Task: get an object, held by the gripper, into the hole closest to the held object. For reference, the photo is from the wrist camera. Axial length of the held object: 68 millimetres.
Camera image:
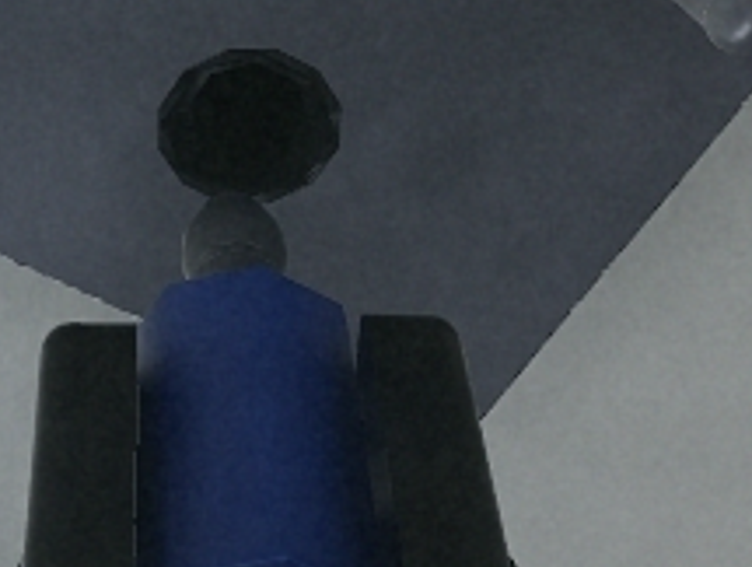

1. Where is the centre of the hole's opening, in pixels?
(249,127)
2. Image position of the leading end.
(231,215)
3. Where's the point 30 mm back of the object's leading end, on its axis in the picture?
(248,478)
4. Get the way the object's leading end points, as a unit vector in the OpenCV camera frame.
[0.01, -0.46, 0.89]
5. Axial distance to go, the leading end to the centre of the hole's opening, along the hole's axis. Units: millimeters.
8.5 mm
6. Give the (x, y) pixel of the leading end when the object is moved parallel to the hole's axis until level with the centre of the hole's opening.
(225,156)
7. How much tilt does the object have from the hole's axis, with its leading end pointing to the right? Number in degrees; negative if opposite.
1
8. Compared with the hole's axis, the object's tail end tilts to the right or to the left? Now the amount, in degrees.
Left, 1°
